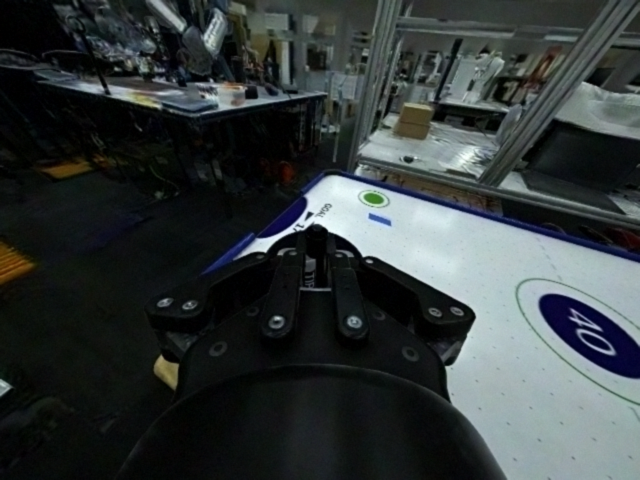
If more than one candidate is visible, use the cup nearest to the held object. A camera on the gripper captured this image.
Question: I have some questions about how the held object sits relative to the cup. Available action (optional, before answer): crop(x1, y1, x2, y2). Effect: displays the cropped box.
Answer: crop(220, 180, 420, 380)
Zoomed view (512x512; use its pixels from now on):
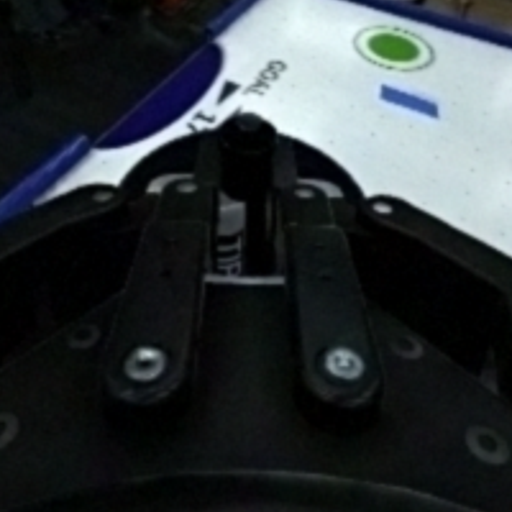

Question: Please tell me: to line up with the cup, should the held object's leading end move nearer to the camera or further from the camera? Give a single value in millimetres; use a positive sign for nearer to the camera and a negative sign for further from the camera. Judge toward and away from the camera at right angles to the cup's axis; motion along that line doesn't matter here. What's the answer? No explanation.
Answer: +8.6

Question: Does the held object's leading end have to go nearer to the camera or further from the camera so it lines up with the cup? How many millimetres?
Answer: 8.6 mm nearer

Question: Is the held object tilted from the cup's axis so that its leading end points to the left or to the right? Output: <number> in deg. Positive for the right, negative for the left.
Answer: +0.8

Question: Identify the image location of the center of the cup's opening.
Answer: [243, 215]

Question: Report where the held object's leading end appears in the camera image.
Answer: [244, 185]

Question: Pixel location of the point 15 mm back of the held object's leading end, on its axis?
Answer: [246, 152]

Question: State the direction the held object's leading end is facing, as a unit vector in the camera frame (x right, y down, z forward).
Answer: [-0.07, 0.73, 0.68]

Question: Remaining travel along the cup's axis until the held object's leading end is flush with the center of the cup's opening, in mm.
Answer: 4.9 mm

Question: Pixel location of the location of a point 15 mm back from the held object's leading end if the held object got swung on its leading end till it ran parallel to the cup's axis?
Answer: [247, 153]

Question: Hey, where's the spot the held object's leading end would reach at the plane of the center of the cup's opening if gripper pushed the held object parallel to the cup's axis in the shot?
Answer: [243, 195]
